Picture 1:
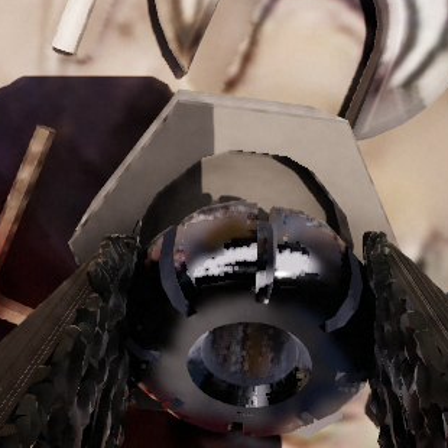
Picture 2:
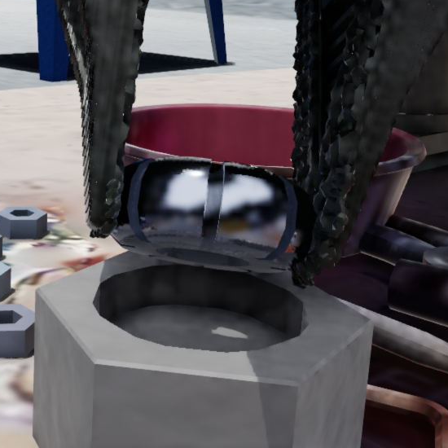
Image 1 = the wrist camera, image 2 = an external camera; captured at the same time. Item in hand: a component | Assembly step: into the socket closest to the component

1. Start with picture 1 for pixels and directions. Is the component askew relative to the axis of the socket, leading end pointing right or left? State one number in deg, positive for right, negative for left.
+14

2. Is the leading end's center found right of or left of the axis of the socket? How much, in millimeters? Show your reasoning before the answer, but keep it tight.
Leading end at (250, 281), socket at (245, 261)
Gap along the axis ≈ 9.3 mm
Pushed straight in, it lands at (244, 262)
Its miss has a component of 0.7 px left
Scale that way ≈ 5.47 px/mm
Offset = 0.7 / 5.47 = 0.1 mm
So: 0.1 mm left

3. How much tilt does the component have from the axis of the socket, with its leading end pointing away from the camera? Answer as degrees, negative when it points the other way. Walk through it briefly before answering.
Leading end at (250, 281)
10 mm back along its center line: (249, 333)
If it were straight, that would be at (258, 306)
The difference has a component of 25.4 px away from the camera
At about 6.6 px/mm, that's 25.4 / 6.6 = 3.8 mm
Its tail end leans asin(3.8 / 10) = 22° that way, so its leading end points towards the camera
So: -22
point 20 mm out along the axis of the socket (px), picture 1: (259, 308)
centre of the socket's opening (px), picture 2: (198, 302)
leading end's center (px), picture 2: (202, 257)
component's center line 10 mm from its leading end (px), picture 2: (208, 206)
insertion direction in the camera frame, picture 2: [-0.03, 0.98, 0.20]
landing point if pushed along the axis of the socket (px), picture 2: (199, 302)

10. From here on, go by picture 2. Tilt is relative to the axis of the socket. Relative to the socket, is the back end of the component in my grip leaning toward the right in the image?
Yes

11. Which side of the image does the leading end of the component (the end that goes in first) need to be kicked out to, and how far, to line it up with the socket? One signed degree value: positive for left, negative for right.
-3°
